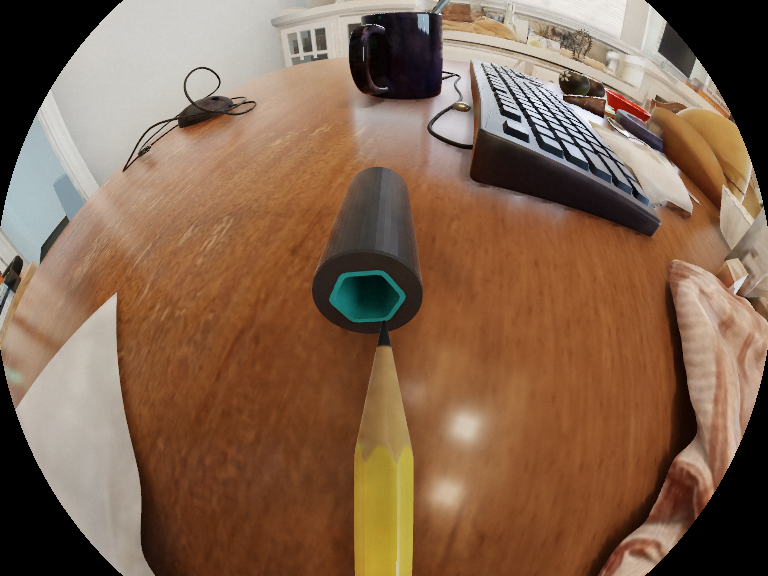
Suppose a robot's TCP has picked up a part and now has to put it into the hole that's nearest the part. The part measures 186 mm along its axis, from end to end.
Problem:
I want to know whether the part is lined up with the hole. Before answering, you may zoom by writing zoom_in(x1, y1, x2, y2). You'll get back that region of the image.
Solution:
zoom_in(170, 216, 530, 576)
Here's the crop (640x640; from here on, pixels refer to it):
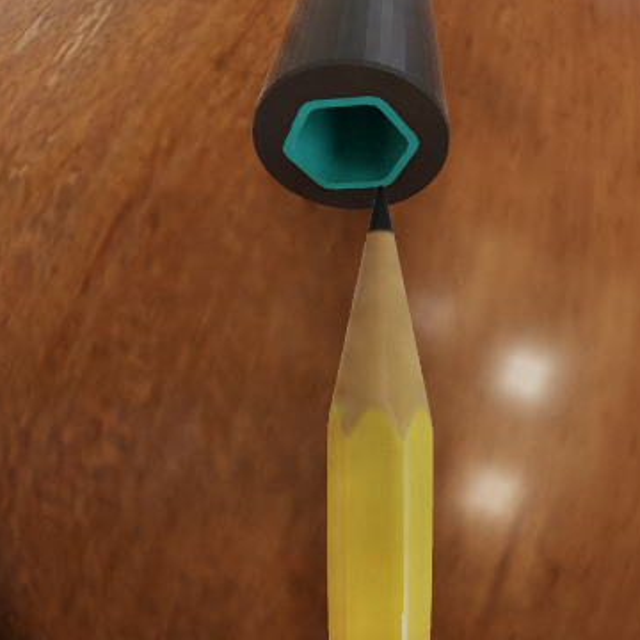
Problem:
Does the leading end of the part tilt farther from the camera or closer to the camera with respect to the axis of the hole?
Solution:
Closer
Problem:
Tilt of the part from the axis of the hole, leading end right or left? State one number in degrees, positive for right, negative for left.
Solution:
-2
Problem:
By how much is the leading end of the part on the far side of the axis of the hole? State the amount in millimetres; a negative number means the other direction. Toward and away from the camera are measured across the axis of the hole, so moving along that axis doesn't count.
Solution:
1.4
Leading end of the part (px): (380, 184)
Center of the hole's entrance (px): (349, 147)
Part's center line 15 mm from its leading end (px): (379, 367)
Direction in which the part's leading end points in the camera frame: [0.00, -0.88, 0.48]
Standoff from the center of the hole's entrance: 2.9 mm
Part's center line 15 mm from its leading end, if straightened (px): (375, 354)
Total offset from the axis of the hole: 3.1 mm
